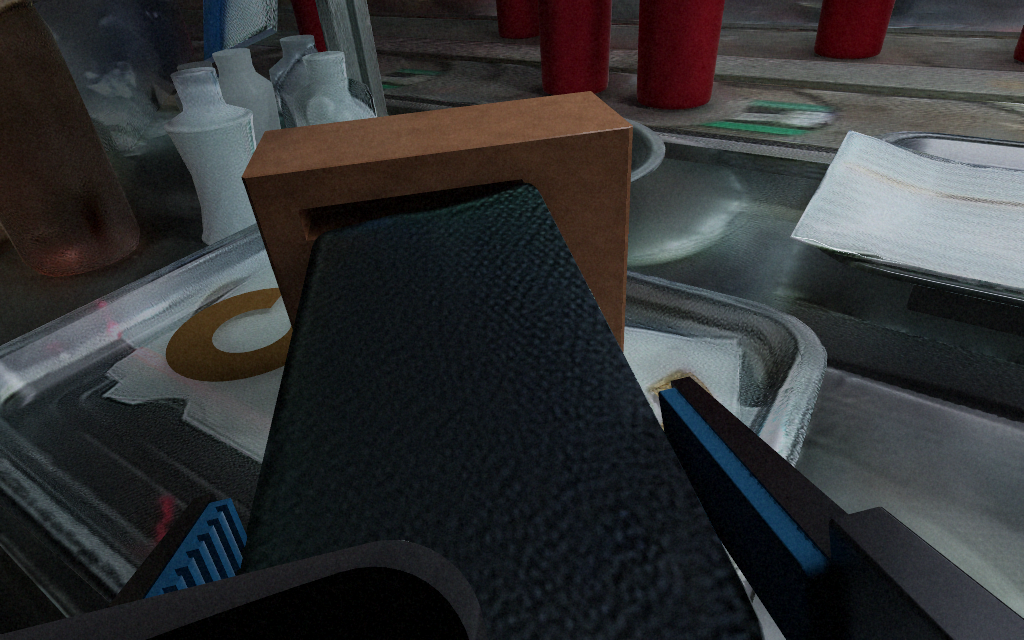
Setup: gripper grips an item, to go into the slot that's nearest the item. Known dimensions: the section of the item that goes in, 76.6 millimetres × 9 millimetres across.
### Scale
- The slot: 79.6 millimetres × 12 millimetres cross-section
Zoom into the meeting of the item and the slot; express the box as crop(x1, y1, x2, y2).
crop(150, 40, 750, 640)
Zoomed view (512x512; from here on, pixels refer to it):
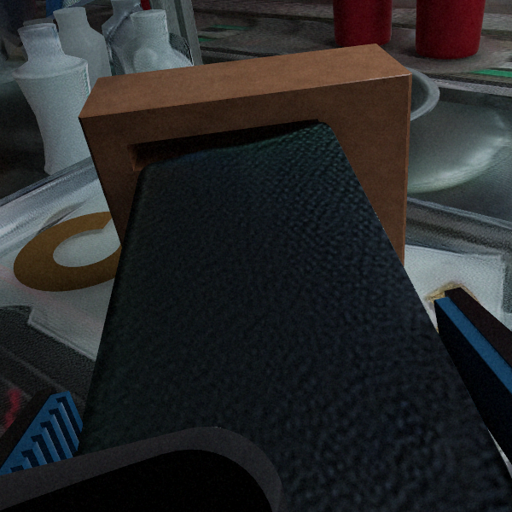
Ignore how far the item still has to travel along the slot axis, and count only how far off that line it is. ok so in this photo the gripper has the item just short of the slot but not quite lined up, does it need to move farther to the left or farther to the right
farther to the left
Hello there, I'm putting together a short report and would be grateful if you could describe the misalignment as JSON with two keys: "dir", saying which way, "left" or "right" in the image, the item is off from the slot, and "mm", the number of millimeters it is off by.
{"dir": "right", "mm": 4.0}
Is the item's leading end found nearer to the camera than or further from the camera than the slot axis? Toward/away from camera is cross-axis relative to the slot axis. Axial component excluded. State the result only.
Nearer
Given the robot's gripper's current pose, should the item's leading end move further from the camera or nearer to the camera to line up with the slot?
Further
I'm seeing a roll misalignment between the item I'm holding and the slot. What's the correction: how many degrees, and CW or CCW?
7.1° CW
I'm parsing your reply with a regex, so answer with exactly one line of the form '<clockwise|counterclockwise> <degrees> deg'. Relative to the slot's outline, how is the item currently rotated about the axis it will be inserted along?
counterclockwise 7.1 deg
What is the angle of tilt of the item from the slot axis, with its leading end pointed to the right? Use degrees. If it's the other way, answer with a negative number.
+1.5
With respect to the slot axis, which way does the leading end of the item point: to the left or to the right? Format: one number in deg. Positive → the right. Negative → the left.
+1.5
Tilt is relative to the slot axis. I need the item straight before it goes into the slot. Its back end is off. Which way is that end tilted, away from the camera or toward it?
Away from the camera.
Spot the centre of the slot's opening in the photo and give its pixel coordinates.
(226, 144)
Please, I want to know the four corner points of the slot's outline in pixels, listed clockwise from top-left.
(125, 144), (318, 118), (320, 144), (133, 171)
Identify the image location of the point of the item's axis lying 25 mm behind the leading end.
(240, 181)
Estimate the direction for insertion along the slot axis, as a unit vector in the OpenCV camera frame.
[-0.18, -0.55, 0.82]
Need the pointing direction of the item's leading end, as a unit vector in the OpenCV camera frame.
[-0.16, -0.58, 0.80]
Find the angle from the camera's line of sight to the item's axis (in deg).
26.0
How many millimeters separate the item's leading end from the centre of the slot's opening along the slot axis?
11.6 mm
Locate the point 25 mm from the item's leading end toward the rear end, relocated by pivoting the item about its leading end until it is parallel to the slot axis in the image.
(242, 179)
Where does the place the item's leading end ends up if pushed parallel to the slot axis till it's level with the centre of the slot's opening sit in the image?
(235, 139)
